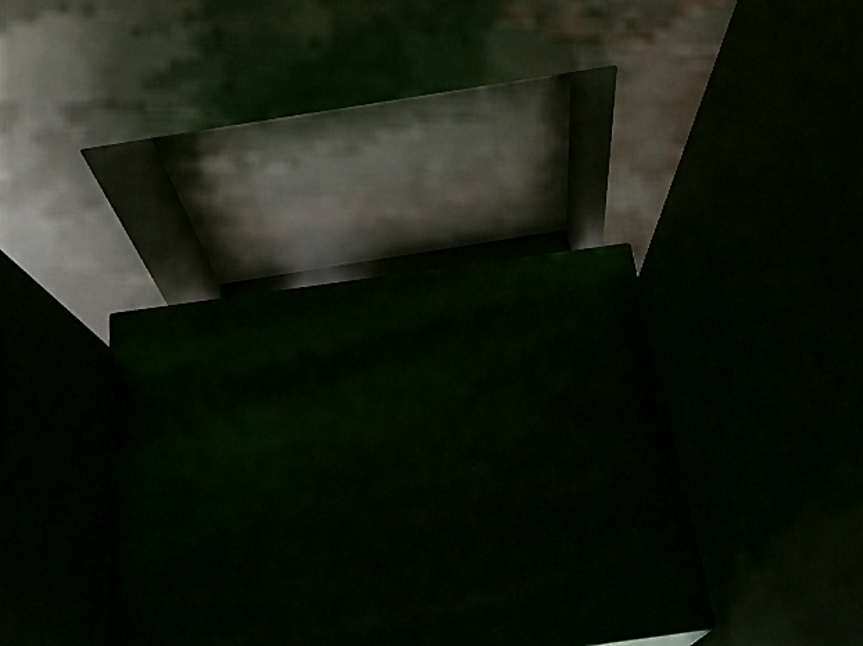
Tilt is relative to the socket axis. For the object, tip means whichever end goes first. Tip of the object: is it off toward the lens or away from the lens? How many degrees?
Toward the lens, 8°
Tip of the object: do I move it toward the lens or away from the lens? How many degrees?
Away from the lens, 8°
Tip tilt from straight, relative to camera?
8° toward the camera.
